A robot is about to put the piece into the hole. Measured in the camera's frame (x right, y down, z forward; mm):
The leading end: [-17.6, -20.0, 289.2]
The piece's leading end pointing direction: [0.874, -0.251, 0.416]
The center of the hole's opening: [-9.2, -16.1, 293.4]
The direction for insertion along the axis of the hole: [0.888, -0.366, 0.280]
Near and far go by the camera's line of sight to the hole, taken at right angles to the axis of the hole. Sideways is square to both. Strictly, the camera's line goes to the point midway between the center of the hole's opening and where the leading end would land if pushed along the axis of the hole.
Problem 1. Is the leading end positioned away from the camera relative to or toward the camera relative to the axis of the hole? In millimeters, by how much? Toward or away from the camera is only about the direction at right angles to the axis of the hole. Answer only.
toward, 2 mm
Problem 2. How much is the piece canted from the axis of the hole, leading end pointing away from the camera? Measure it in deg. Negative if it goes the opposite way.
8
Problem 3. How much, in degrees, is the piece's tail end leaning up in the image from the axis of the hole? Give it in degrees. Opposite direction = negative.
6
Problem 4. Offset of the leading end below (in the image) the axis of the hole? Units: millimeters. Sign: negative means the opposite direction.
-7
